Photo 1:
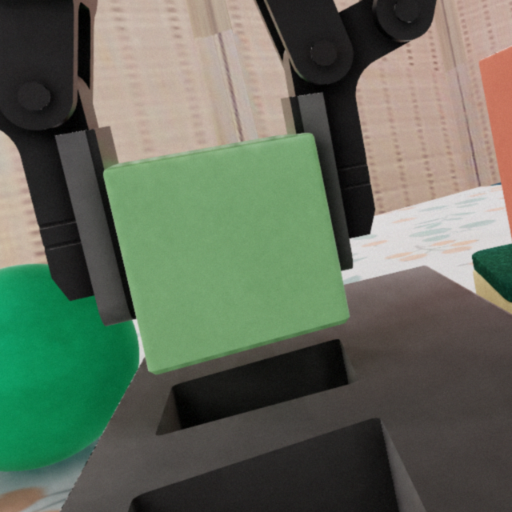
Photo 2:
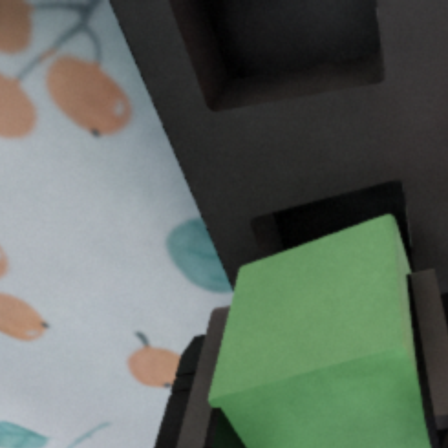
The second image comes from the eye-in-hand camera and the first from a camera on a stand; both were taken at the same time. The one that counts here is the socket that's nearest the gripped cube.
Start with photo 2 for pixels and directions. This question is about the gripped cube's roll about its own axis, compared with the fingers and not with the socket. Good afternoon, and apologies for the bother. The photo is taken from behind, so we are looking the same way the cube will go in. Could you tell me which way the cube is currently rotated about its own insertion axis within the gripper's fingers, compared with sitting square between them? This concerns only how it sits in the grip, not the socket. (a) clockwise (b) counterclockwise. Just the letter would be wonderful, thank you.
b

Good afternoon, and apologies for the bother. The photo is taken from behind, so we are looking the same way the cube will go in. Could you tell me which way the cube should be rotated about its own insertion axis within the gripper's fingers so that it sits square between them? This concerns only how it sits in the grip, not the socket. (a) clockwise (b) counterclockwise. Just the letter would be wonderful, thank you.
a

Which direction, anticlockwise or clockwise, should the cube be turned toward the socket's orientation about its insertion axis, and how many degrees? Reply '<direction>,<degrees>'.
clockwise,6

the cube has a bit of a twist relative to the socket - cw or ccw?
ccw

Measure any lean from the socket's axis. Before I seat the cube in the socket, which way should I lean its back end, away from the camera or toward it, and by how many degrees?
Toward the camera, by 2 degrees.

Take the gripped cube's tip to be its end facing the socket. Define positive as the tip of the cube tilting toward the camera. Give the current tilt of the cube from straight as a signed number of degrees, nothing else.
2

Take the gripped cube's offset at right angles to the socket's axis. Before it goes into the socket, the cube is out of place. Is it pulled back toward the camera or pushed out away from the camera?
Pushed out

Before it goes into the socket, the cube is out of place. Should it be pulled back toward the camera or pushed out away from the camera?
Pulled back
